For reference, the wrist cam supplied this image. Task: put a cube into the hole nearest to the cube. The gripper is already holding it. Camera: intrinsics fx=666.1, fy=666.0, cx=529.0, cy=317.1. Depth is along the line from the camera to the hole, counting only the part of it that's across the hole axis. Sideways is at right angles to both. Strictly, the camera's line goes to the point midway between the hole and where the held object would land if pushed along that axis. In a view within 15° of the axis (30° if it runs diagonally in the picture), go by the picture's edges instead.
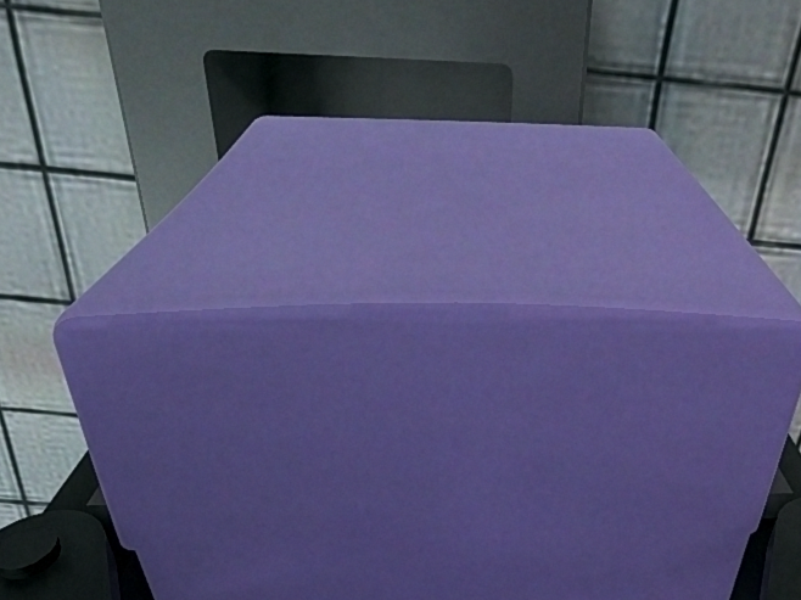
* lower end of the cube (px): x=460, y=291
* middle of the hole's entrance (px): x=366, y=204
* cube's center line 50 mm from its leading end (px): x=457, y=470
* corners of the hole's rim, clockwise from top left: x=201, y=46, x=513, y=64, x=502, y=336, x=242, y=322
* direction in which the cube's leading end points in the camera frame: [-0.08, -0.53, 0.85]
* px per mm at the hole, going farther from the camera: 3.7
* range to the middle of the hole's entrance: 17.5 cm
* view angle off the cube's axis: 29°
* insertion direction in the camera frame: [0.01, -0.43, 0.90]
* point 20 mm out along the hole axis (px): x=345, y=229
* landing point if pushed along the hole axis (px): x=476, y=228
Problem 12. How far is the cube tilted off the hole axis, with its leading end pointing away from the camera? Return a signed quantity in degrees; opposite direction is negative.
-3
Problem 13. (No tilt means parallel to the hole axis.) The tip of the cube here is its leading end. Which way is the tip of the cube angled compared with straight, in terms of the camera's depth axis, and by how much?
Toward the camera, 3°
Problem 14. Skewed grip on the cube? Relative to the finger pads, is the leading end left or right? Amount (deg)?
0°
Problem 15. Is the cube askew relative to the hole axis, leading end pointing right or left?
left
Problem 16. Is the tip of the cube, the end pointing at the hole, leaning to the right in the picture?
No
